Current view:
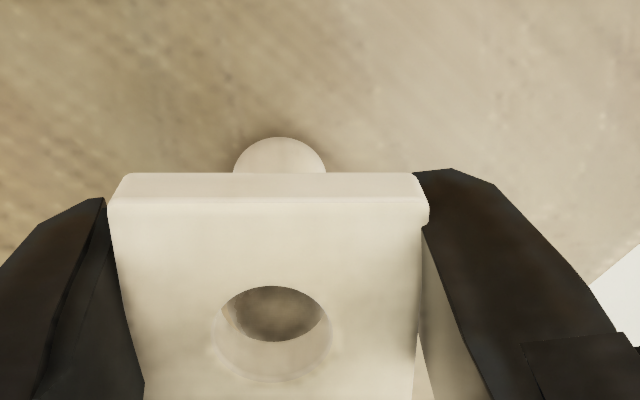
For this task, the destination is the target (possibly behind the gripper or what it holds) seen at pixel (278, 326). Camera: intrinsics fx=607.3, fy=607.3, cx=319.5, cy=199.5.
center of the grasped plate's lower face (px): [276, 296]
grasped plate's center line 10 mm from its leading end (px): [274, 336]
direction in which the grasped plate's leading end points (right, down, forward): [-0.05, -0.45, 0.89]
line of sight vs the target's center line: 38°
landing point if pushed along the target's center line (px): [276, 282]
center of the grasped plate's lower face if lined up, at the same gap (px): [278, 341]
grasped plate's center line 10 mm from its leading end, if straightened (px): [275, 336]
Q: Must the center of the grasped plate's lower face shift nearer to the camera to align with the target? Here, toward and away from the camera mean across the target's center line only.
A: no
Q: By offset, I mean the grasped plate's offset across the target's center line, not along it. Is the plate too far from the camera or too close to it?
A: Too close to the camera, by 9 mm.
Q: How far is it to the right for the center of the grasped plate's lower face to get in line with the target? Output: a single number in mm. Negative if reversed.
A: 1
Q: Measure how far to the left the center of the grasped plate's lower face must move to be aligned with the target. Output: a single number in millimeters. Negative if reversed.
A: -1
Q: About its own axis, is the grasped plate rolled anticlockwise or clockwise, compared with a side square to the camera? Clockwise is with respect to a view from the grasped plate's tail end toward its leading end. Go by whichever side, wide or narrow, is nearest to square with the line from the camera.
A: anticlockwise
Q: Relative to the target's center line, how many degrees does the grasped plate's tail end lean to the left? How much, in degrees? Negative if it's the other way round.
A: 1
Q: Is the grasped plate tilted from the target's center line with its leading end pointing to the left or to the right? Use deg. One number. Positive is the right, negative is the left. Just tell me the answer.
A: 1
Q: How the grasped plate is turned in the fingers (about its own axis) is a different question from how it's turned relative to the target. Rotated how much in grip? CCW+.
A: -6°
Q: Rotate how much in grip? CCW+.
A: +6°
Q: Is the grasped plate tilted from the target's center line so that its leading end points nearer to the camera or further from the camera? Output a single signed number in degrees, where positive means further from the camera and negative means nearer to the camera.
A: 0
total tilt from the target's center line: 1°
